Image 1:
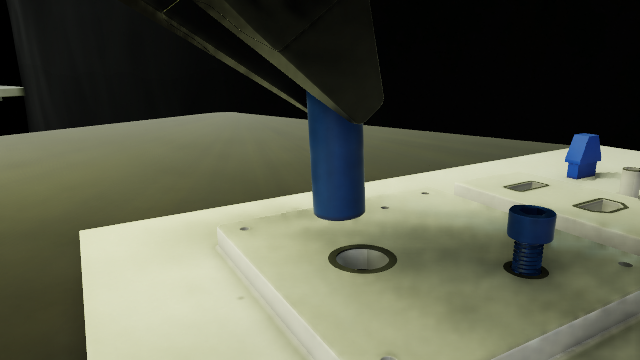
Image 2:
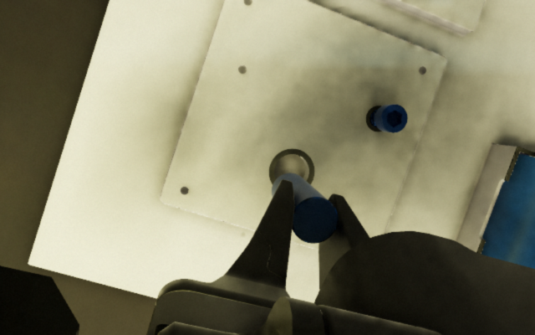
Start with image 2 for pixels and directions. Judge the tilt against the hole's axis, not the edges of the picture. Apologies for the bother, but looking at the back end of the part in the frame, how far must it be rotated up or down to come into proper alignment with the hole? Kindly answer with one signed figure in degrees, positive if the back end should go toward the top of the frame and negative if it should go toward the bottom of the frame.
+2°
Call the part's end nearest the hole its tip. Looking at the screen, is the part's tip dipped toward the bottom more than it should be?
No
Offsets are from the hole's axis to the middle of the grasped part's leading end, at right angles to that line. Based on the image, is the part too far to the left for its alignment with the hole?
Yes
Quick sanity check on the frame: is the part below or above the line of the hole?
Below
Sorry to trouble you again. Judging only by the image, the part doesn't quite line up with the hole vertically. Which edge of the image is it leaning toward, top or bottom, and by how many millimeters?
Bottom, 6 mm
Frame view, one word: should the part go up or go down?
up
